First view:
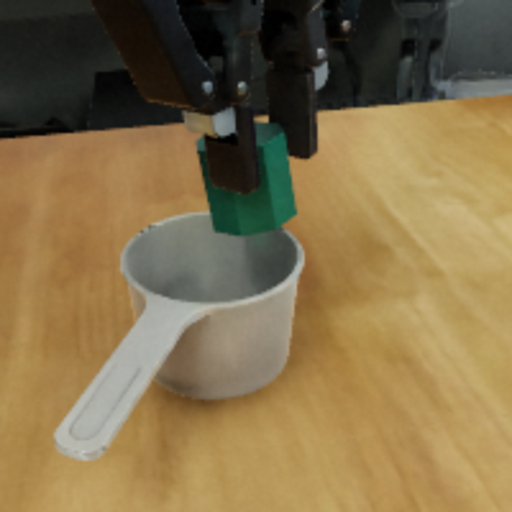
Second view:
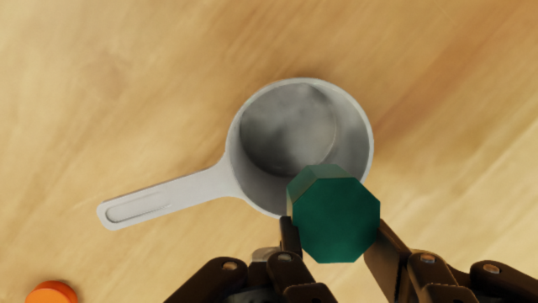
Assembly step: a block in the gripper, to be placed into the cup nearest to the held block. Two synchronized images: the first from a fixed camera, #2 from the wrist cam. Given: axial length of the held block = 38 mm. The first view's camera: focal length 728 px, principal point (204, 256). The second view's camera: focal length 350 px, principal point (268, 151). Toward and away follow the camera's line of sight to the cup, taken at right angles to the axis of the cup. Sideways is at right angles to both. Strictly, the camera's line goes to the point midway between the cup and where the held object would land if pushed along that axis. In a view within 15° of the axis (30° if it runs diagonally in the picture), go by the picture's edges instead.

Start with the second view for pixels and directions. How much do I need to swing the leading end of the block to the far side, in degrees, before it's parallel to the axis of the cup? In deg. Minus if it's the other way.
-10
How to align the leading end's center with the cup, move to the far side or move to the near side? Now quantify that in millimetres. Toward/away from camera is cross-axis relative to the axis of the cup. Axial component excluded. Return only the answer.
20 mm to the near side
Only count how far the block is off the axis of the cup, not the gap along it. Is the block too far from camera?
Yes
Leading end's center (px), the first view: (253, 216)
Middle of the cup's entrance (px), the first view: (211, 253)
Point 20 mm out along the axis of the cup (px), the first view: (210, 216)
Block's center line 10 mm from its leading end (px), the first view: (249, 196)
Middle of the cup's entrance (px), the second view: (300, 153)
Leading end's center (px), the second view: (321, 199)
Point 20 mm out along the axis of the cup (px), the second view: (305, 165)
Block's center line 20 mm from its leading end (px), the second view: (328, 209)
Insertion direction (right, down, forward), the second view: [-0.06, -0.28, 0.96]
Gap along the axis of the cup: 22 mm
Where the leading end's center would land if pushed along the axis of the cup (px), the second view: (314, 183)
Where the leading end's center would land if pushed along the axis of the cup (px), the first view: (253, 258)
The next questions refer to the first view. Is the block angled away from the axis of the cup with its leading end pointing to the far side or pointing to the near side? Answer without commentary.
Near side
